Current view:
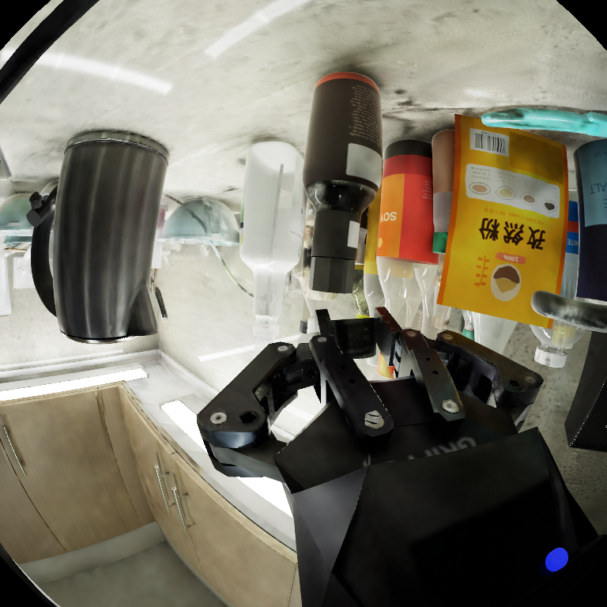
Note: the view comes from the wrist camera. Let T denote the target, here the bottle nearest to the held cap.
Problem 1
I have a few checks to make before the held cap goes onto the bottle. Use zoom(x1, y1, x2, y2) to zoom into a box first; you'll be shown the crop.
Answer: zoom(280, 240, 440, 400)
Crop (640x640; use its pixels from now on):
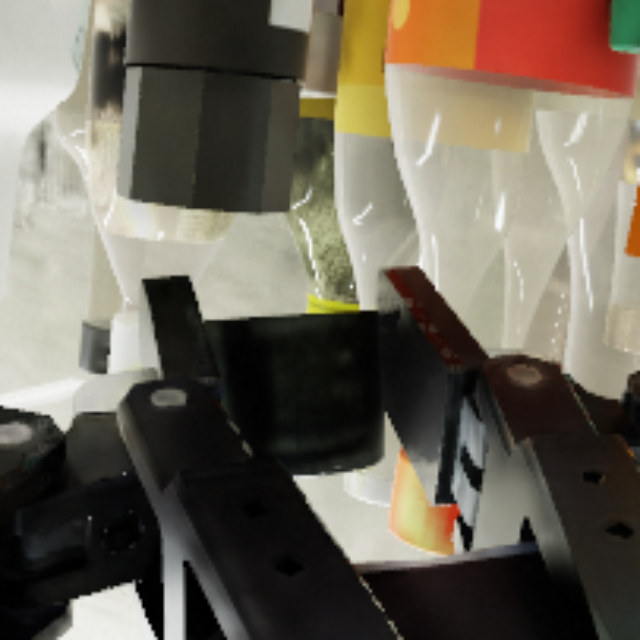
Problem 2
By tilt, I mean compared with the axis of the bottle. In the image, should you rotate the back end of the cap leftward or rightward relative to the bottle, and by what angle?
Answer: Leftward, 10°
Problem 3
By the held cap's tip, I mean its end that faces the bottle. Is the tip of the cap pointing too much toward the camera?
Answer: No
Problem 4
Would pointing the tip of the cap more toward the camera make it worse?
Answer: No
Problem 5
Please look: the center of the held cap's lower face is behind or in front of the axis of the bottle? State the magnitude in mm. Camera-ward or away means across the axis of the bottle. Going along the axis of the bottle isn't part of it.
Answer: Hard to tell from this view: somewhere between 8.0 mm in front and 15.0 mm behind. A closer look or another angle would help.
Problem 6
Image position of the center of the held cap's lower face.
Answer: (277, 316)
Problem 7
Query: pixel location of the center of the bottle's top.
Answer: (201, 202)
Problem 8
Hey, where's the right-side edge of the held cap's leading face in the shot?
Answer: (381, 309)
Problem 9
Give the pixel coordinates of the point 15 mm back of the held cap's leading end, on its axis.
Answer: (283, 409)
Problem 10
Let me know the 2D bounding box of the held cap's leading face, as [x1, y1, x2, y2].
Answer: [175, 309, 379, 322]
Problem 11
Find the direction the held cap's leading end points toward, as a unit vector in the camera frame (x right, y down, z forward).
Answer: [-0.06, -1.00, 0.08]
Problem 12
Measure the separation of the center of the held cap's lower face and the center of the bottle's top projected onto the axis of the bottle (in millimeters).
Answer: 16.6
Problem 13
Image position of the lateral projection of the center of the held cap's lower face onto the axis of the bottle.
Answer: (191, 303)
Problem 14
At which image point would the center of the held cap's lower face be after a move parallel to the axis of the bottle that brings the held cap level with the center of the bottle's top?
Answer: (289, 213)
